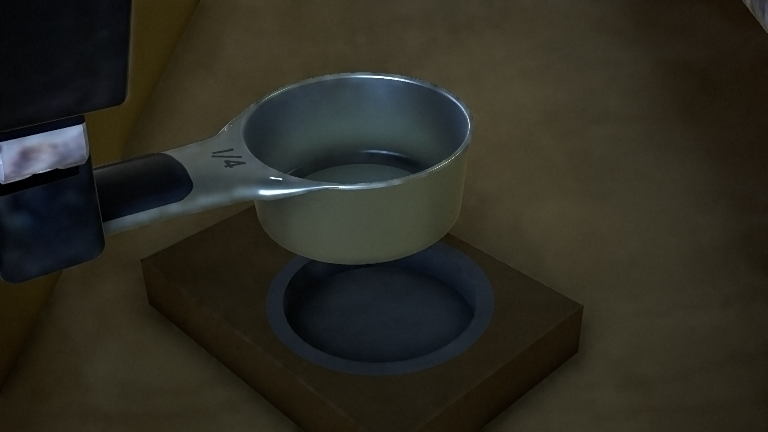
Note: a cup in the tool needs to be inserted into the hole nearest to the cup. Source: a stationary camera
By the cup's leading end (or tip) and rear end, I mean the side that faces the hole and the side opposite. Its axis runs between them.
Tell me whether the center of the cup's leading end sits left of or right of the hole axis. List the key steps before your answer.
Leading end at (359, 207), hole at (380, 296)
Gap along the axis ≈ 36.2 mm
Pushed straight in, it lands at (363, 313)
Its miss has a component of 17.2 px left
Scale that way ≈ 3.44 px/mm
Offset = 17.2 / 3.44 = 5.0 mm
Answer: Left
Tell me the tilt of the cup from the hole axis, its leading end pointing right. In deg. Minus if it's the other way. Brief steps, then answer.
Leading end at (359, 207)
30 mm back along its center line: (355, 106)
If it were straight, that would be at (355, 106)
The difference has a component of 0.6 px left
At about 4.03 px/mm, that's 0.6 / 4.03 = 0.1 mm
Its rear end leans asin(0.1 / 30) = 0° that way
Answer: 0
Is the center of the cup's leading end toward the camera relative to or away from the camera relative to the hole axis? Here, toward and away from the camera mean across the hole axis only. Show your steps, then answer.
Leading end at (359, 207), hole at (380, 296)
Gap along the axis ≈ 36.2 mm
Pushed straight in, it lands at (363, 313)
Its miss has a component of 16.2 px toward the camera
Scale that way ≈ 2.17 px/mm
Offset = 16.2 / 2.17 = 7.5 mm
Answer: Toward
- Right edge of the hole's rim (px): (476, 293)
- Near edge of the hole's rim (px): (382, 362)
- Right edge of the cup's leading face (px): (459, 204)
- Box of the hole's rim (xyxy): [283, 240, 477, 362]
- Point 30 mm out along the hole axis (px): (377, 211)
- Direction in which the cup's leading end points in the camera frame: [0.02, 0.83, 0.56]
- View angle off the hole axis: 52°
